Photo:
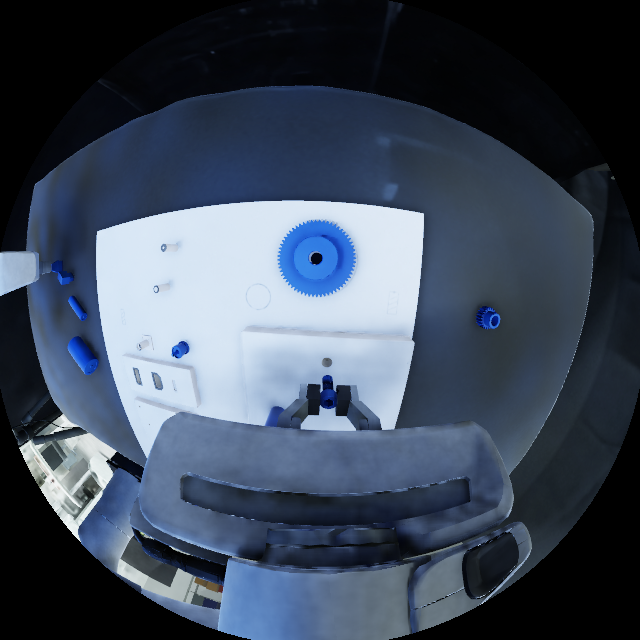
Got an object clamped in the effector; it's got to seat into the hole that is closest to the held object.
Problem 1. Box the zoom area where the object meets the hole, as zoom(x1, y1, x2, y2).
zoom(280, 330, 380, 430)
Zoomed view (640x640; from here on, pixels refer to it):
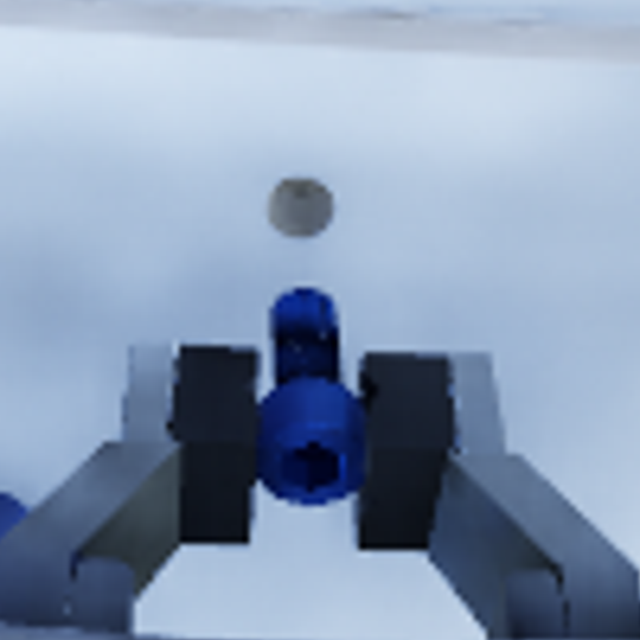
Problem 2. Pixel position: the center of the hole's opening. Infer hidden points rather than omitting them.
(300, 208)
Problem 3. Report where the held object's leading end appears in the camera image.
(303, 310)
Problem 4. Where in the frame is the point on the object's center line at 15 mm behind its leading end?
(305, 389)
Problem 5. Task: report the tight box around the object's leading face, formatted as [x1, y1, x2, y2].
[270, 283, 337, 335]
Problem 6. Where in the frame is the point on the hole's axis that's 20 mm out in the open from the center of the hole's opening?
(299, 278)
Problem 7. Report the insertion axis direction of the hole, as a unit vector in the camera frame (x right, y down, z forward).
[0.03, -0.24, 0.97]
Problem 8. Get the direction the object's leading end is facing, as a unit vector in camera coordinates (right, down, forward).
[0.01, -0.40, 0.92]
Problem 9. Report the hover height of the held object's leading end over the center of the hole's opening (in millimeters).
14.9
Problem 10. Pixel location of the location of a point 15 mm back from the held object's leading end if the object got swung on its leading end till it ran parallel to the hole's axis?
(303, 372)
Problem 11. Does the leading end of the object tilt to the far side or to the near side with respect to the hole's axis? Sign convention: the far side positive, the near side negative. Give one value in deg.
-10
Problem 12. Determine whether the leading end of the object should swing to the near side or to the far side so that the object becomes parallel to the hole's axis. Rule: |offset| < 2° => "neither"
Far side
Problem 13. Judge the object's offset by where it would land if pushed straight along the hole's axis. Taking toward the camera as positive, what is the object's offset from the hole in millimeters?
-7.2 mm
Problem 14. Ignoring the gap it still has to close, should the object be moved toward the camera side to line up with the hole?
Yes
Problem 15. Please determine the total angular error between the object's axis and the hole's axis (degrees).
10
